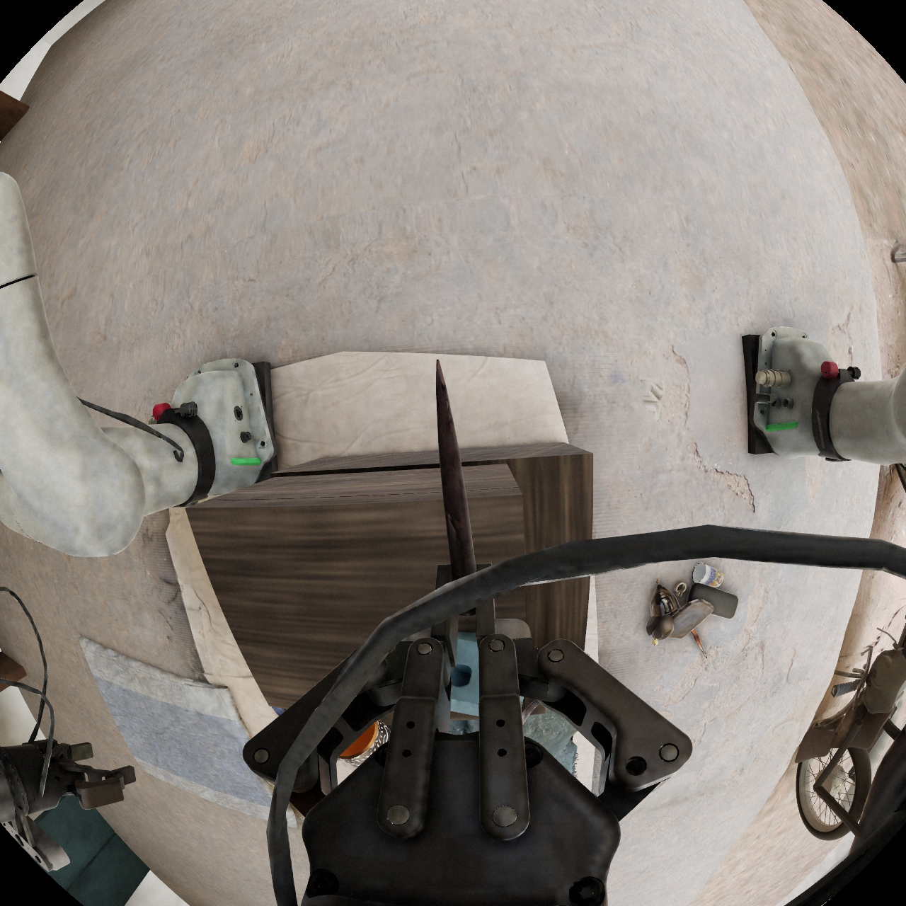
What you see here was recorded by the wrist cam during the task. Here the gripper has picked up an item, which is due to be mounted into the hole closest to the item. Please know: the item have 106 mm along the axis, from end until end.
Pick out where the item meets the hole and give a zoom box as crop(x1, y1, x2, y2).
crop(380, 520, 590, 730)
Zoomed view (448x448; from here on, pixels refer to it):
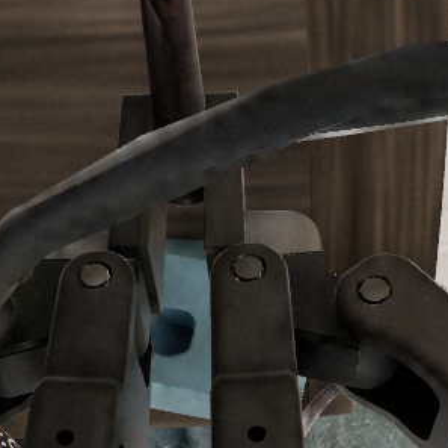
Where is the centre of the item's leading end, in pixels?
(189,187)
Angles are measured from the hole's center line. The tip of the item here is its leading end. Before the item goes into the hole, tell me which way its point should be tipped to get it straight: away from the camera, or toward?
Away
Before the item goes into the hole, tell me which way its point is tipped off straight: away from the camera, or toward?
Toward
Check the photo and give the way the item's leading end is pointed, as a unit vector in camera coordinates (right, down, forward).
[0.11, 0.89, 0.44]
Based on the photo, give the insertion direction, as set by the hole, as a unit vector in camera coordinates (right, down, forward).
[0.09, 0.81, 0.58]
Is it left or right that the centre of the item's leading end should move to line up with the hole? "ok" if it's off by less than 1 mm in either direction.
left
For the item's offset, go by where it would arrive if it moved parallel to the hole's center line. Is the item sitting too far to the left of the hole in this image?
No
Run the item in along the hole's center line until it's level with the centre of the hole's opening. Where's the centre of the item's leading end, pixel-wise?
(206,331)
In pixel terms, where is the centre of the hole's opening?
(169,330)
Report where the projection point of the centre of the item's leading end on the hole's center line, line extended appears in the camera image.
(138,186)
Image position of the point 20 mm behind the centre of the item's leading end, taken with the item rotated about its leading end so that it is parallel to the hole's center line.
(182,130)
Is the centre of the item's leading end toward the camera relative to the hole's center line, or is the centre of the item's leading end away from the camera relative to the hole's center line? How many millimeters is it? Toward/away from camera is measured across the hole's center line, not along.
2.1 mm toward
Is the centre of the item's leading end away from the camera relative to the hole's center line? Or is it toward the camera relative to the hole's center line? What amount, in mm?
2.1 mm toward
